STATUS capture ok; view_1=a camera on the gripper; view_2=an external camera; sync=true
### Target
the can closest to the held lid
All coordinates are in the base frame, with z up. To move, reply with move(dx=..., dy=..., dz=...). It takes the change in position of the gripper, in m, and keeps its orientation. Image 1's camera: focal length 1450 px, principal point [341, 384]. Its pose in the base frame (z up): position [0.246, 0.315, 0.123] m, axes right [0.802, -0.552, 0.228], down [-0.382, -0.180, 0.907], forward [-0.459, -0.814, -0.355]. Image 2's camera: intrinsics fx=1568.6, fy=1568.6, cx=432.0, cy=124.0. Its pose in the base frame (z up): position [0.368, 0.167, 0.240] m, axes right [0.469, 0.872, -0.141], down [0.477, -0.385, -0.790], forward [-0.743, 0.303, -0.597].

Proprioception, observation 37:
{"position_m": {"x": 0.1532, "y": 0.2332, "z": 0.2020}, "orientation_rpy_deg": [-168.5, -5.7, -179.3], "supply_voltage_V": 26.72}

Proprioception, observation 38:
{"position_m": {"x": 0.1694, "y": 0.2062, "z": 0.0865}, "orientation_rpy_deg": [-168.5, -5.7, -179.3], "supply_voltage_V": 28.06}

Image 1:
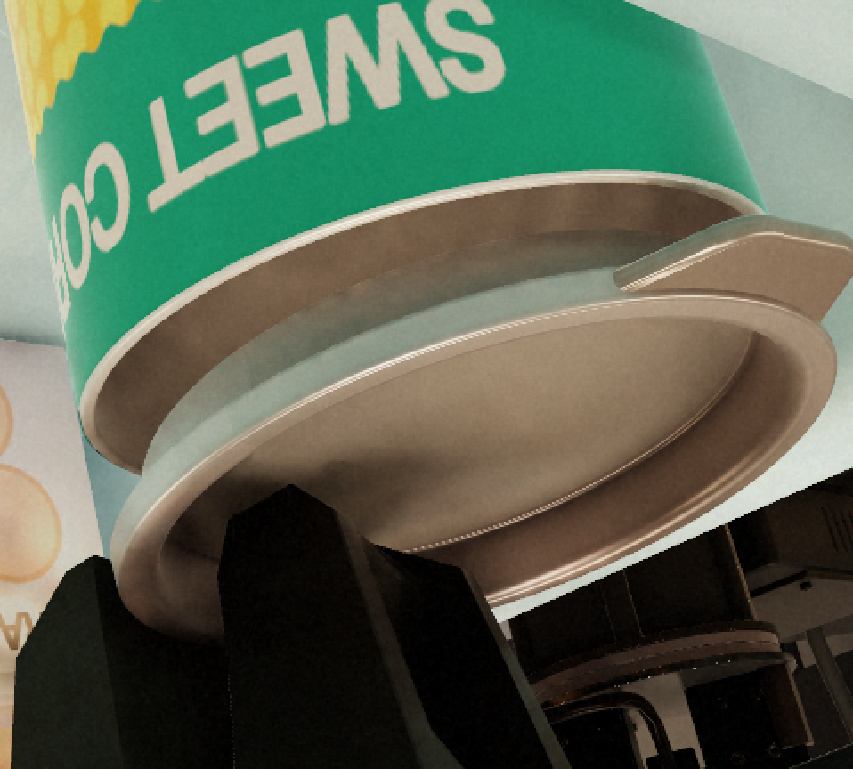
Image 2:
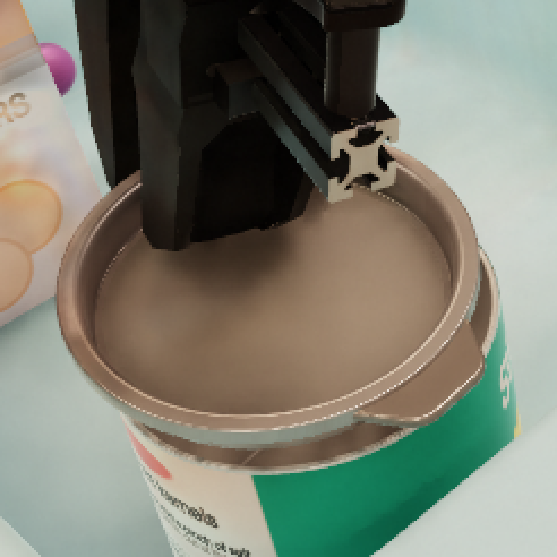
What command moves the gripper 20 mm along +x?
move(dx=0.0200, dy=0.0000, dz=0.0000)

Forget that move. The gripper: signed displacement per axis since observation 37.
{"x": 0.0162, "y": -0.0270, "z": -0.1155}

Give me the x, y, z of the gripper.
{"x": 0.1694, "y": 0.2062, "z": 0.0865}
